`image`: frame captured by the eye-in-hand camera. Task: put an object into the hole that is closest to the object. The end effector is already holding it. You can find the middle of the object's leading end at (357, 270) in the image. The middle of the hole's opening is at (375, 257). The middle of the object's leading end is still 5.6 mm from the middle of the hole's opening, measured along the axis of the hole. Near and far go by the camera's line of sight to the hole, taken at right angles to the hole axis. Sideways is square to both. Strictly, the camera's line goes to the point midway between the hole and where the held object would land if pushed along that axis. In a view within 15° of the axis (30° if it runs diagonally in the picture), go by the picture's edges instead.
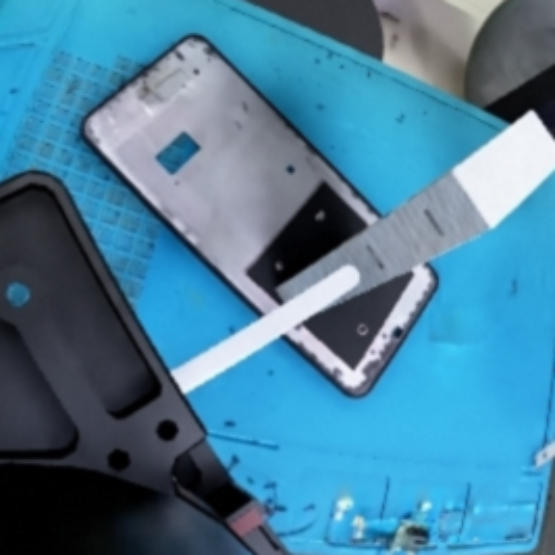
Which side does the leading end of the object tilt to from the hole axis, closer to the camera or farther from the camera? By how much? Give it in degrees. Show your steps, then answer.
If it were straight, the object would be seen about 59° from end-on
It's seen about 69° from end-on
Its rear end leans 69 - 59 = 10° farther from the camera, so its leading end points closer to the camera
Final answer: 10 deg closer

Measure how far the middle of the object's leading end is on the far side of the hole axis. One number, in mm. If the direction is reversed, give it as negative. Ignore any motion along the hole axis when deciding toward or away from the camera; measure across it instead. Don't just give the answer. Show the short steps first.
Leading end at (357, 270), hole at (375, 257)
Gap along the axis ≈ 5.6 mm
Pushed straight in, it lands at (370, 261)
Its miss has a component of 6.3 px farther from the camera
Scale that way ≈ 1.86 px/mm
Offset = 6.3 / 1.86 = 3.4 mm
Final answer: 3.4
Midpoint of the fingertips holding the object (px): (29, 459)
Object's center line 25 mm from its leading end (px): (286, 317)
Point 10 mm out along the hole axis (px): (351, 274)
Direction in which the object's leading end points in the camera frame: [0.83, -0.44, 0.34]
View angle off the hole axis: 57 deg
